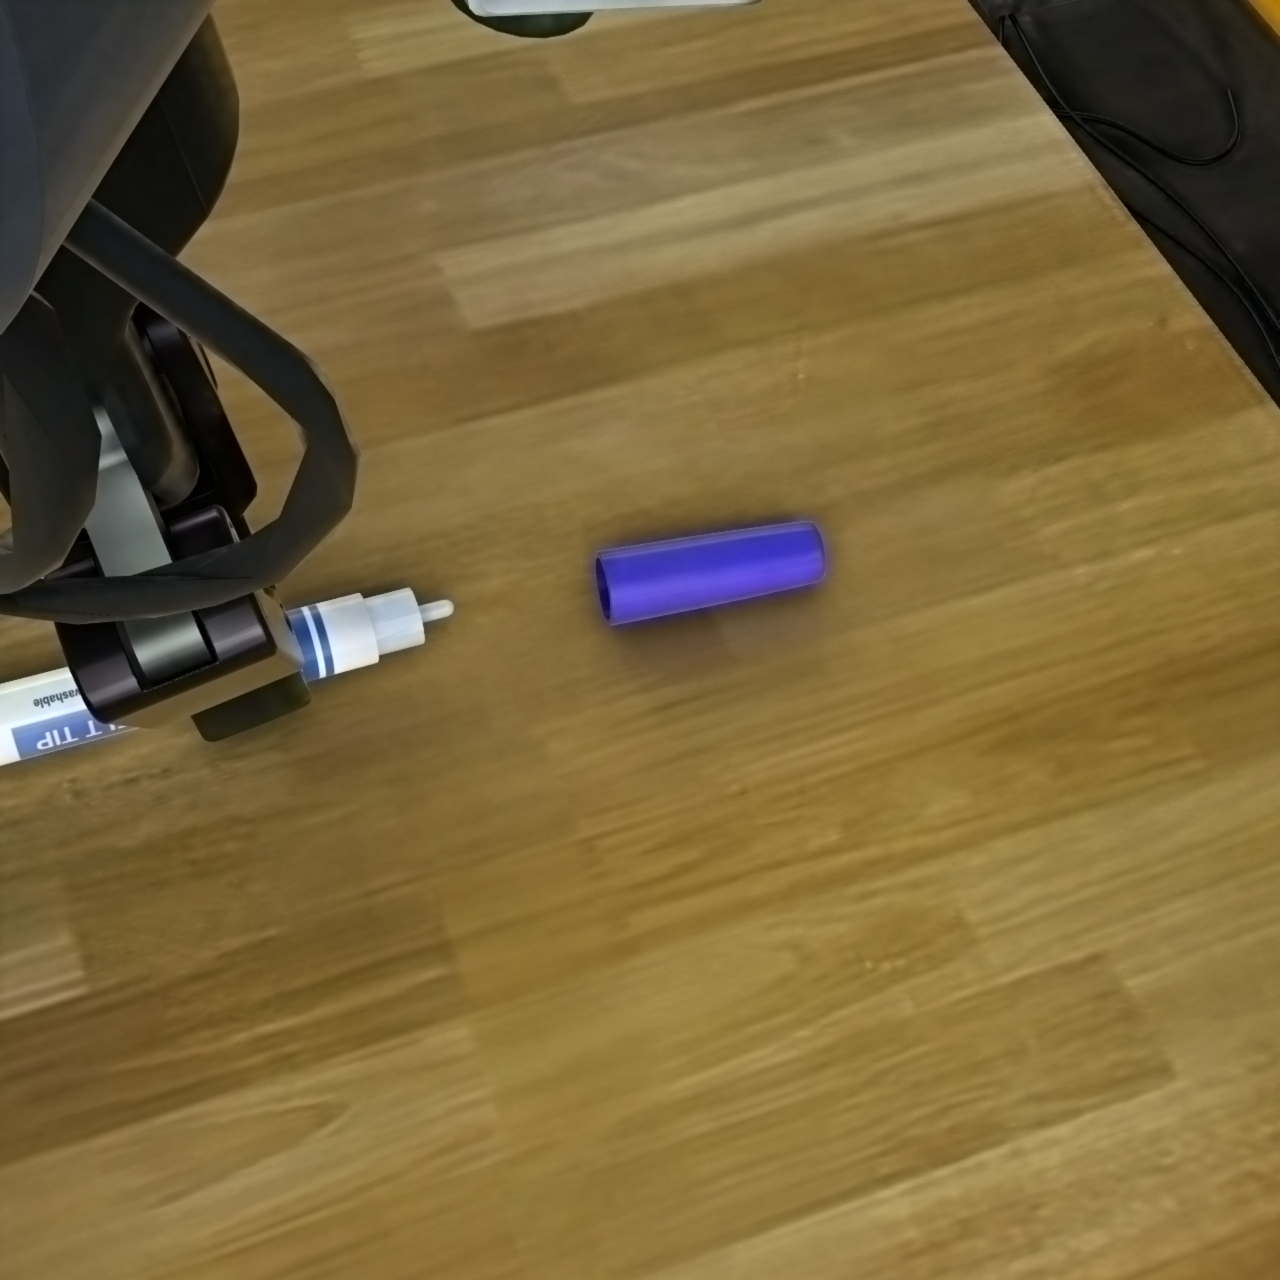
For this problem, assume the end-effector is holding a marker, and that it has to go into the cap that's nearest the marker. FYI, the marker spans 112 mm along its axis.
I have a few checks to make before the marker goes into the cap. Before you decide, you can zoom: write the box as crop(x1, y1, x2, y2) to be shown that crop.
crop(260, 430, 660, 830)
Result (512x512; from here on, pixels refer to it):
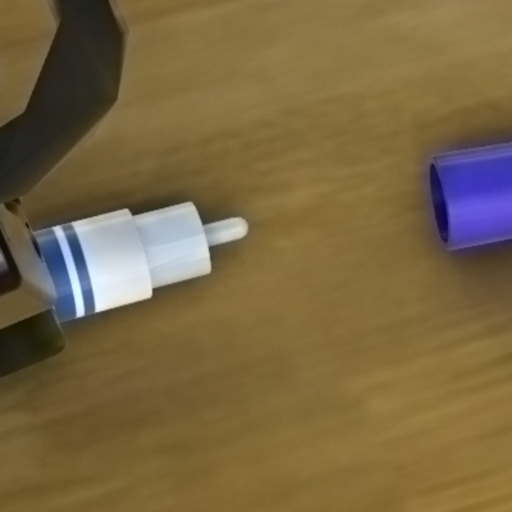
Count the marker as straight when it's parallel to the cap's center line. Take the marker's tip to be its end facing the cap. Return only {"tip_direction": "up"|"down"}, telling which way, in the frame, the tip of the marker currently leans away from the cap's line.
{"tip_direction": "up"}
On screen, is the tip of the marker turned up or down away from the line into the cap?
up
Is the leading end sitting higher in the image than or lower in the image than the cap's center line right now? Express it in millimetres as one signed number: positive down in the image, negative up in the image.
-2
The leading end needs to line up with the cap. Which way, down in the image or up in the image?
Down
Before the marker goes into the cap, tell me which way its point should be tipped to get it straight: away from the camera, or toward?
Toward
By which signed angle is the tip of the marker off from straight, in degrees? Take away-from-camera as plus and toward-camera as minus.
+5.9°
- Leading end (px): x=248, y=225
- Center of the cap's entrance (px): x=439, y=202
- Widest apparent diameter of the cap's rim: 81 px
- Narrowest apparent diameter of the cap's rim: 12 px
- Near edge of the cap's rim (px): x=445, y=201
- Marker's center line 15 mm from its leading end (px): x=153, y=249
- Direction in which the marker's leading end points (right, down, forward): [0.93, -0.26, 0.26]
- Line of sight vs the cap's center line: 81.4 degrees
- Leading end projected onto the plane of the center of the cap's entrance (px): x=439, y=191
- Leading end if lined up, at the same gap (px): x=248, y=236
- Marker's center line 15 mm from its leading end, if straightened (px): x=150, y=242
